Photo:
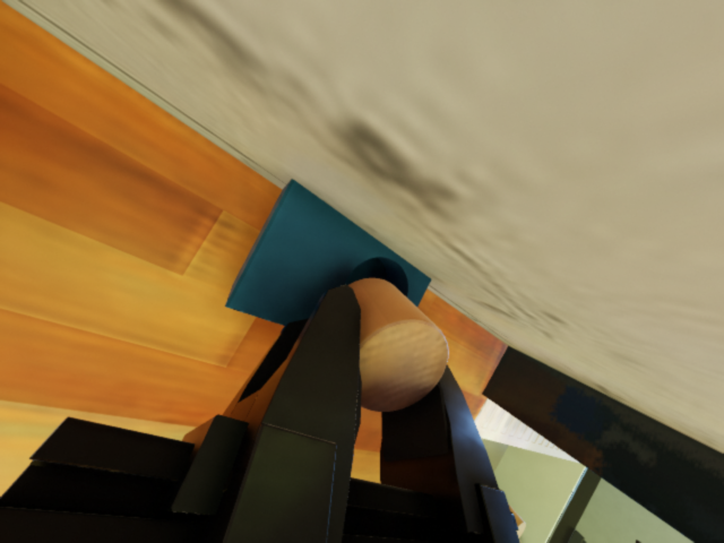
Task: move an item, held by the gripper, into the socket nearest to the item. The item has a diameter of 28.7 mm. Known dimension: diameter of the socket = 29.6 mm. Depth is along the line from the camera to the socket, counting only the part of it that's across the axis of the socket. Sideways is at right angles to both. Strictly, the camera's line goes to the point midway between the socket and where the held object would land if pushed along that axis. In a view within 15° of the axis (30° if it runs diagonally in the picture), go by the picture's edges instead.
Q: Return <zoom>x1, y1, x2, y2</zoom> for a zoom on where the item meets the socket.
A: <zoom>240, 220, 480, 460</zoom>
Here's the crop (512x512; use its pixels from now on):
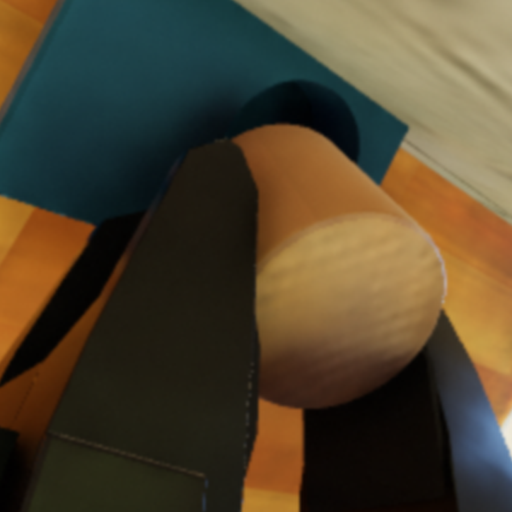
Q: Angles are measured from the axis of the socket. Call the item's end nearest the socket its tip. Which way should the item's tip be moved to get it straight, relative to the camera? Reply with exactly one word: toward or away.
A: toward
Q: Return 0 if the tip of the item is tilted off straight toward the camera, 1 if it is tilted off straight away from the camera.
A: 1
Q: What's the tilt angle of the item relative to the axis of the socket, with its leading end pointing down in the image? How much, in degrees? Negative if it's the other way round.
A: -10
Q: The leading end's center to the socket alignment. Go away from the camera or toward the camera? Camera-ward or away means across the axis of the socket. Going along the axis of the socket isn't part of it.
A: Away
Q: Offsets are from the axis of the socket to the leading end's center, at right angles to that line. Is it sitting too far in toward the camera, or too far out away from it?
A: Too far in toward the camera
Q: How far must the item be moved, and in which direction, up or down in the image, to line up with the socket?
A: 8 mm up
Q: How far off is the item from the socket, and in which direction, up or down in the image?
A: 8 mm down
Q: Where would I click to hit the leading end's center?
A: [272, 200]
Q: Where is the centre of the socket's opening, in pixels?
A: [293, 158]
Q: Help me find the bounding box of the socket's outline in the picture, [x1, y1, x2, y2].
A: [218, 80, 359, 232]
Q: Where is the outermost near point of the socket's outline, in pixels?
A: [236, 114]
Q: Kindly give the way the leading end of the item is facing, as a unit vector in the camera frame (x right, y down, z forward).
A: [-0.27, -0.32, 0.91]
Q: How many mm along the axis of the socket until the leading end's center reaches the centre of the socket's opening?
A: 5 mm
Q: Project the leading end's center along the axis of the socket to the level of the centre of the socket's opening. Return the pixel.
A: [259, 189]
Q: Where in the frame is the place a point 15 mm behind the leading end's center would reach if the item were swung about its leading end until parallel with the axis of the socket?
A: [317, 238]
